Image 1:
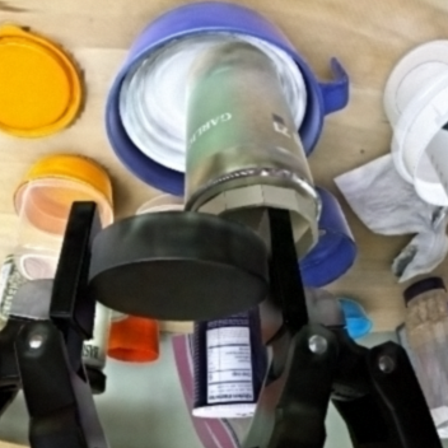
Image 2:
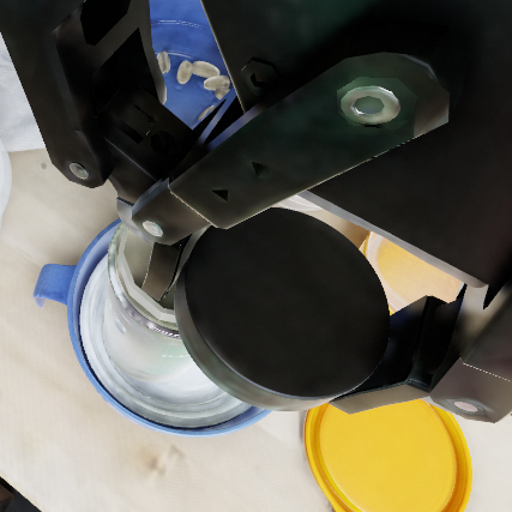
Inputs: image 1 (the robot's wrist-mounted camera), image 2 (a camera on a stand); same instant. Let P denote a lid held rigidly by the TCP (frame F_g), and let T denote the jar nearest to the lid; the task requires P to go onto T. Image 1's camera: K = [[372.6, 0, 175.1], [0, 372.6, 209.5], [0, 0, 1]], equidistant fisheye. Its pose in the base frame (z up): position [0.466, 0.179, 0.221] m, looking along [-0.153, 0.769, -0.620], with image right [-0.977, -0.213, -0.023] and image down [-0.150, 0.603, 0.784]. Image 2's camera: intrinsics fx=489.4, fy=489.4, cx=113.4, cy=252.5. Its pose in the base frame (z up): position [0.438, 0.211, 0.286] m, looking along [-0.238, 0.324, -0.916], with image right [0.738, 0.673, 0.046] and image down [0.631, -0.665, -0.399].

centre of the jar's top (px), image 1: [255, 244]
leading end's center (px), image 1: [179, 257]
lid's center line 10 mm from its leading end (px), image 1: [178, 289]
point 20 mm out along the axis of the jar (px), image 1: [261, 298]
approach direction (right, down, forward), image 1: [0.02, -0.78, 0.62]
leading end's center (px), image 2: [269, 312]
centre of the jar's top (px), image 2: [191, 249]
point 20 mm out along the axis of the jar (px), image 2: [206, 218]
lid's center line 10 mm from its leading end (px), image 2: [284, 296]
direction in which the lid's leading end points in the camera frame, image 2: [-0.09, 0.47, 0.88]
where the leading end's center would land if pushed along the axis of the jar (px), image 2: [254, 324]
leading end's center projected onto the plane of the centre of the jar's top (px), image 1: [180, 222]
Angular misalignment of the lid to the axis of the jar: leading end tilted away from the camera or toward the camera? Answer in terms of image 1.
toward
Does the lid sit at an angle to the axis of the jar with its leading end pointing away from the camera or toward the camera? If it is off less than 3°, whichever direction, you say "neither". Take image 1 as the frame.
toward
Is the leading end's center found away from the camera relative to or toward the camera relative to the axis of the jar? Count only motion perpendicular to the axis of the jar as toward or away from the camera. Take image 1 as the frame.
toward
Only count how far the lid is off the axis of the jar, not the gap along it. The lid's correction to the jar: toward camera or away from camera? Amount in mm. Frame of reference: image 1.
Away from camera, 14.9 mm.
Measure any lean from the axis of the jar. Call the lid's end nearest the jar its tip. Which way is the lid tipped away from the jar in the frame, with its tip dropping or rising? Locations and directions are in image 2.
dropping
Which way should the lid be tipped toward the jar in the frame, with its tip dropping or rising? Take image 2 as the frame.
rising
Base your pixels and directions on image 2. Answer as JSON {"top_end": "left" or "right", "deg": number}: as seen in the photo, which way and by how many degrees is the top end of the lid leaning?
{"top_end": "right", "deg": 3}
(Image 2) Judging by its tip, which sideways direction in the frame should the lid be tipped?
Right
